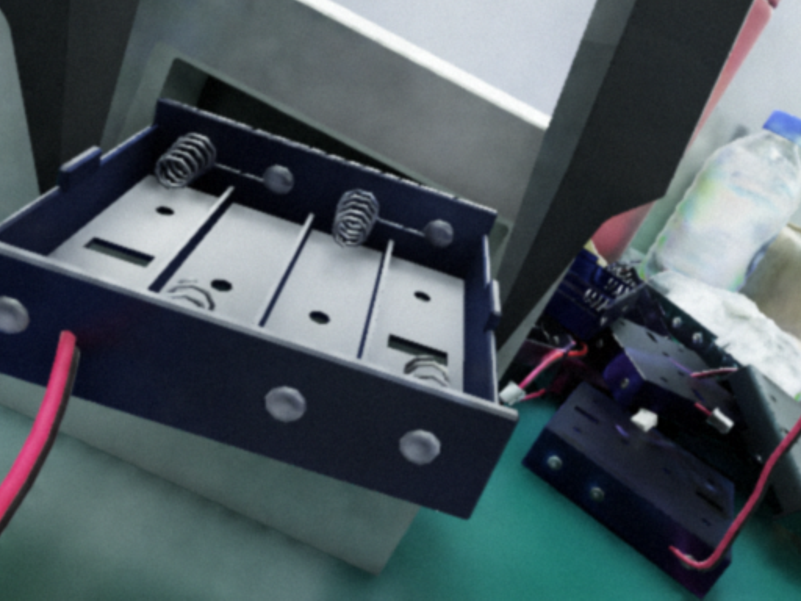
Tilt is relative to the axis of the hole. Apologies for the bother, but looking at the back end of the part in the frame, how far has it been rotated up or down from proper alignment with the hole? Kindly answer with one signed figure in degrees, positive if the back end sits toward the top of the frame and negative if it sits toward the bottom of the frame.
-7°

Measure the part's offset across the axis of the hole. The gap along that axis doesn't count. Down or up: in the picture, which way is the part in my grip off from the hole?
up

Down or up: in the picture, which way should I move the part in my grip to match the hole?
down

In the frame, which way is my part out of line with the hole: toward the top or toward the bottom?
top

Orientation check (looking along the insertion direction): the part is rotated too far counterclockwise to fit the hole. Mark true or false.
True

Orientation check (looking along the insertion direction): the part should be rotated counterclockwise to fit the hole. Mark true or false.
False

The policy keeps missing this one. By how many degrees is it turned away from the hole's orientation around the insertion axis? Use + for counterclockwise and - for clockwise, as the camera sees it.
8°

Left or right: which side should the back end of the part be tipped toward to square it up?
Right
